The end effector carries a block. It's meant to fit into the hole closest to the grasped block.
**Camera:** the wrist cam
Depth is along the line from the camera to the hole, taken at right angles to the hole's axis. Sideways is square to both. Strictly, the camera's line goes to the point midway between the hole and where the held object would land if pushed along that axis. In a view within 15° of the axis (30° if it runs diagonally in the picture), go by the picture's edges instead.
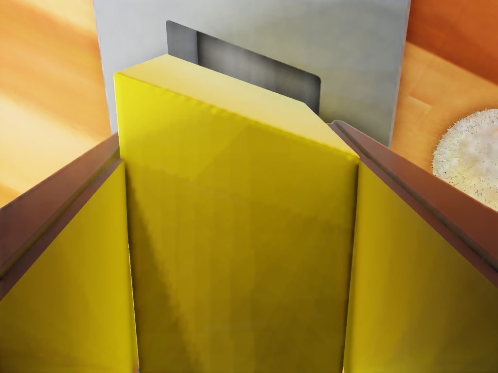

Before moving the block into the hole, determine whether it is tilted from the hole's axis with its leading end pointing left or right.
left
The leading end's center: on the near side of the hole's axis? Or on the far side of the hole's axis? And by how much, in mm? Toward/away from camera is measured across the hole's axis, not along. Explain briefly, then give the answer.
Leading end at (237,176), hole at (243,149)
Gap along the axis ≈ 6.5 mm
Pushed straight in, it lands at (244,164)
Its miss has a component of 12.8 px to the far side
Scale that way ≈ 4.22 px/mm
Offset = 12.8 / 4.22 = 3.0 mm
Answer: 3.0 mm to the far side
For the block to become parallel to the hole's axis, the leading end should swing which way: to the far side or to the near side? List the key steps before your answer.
Leading end at (237,176)
30 mm back along its center line: (240,239)
If it were straight, that would be at (190,259)
The difference has a component of 37.8 px to the near side
At about 5.6 px/mm, that's 37.8 / 5.6 = 6.8 mm
Its tail end leans asin(6.8 / 30) = 13° that way, so its leading end points to the far side
Answer: near side
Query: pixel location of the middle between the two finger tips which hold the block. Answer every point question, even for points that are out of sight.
(232,139)
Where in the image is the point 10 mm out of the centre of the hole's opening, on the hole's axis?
(232,167)
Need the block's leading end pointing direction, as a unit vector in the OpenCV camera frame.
[-0.04, -0.32, 0.95]
